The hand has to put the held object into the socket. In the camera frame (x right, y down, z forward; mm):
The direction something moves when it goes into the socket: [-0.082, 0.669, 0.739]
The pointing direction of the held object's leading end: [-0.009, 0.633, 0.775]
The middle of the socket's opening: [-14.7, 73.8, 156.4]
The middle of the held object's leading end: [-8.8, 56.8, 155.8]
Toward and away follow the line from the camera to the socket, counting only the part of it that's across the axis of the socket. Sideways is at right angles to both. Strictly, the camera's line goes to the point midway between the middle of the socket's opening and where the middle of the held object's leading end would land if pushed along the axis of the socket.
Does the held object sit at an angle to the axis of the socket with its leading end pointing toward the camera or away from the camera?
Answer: away
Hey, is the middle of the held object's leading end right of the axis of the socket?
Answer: yes
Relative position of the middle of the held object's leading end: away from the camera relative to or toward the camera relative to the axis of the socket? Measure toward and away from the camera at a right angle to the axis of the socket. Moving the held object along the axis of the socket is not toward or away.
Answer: away
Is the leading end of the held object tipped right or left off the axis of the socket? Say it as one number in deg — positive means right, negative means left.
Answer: +4
